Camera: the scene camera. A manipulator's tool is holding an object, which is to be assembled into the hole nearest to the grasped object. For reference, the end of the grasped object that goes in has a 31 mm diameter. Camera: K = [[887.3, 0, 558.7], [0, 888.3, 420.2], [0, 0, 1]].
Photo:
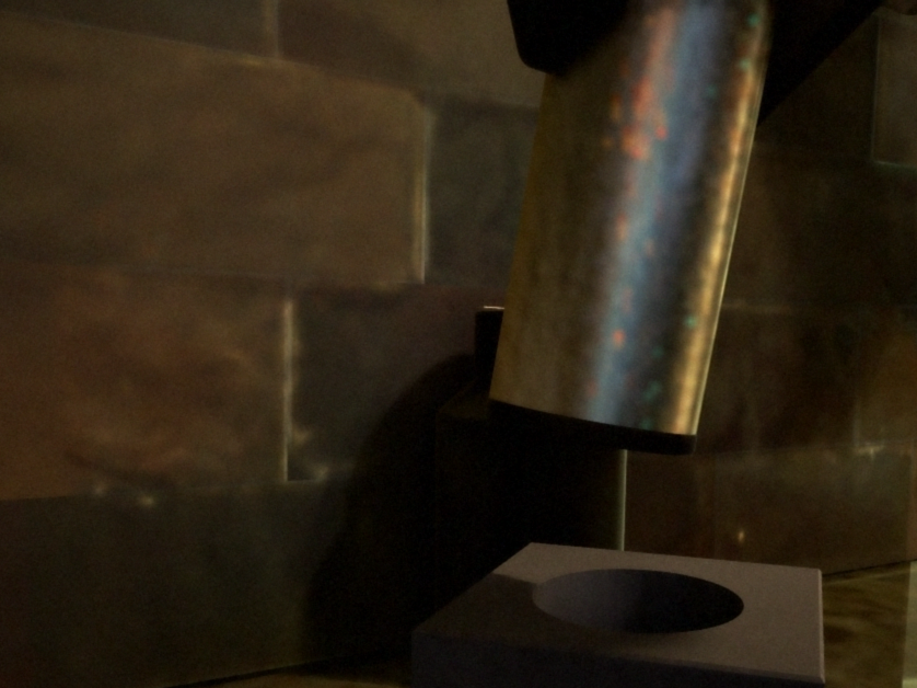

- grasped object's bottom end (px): [588, 434]
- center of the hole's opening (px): [636, 597]
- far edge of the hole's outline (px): [635, 569]
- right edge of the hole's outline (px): [743, 601]
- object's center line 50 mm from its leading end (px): [650, 88]
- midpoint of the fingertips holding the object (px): [621, 54]
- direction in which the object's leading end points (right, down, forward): [-0.17, 0.98, 0.07]
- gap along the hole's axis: 26 mm
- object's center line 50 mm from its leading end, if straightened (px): [598, 80]
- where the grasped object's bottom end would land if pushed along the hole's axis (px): [584, 608]
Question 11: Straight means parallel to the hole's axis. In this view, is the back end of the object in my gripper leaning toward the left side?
No
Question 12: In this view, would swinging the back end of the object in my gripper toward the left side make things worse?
No
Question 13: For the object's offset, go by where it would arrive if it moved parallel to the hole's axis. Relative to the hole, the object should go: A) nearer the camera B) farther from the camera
B
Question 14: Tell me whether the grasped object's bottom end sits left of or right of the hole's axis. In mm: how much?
left, 8 mm
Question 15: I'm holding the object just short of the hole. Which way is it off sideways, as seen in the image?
Left.
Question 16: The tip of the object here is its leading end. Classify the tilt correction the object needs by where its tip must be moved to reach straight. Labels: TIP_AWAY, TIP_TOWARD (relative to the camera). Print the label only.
TIP_AWAY
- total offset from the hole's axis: 10 mm
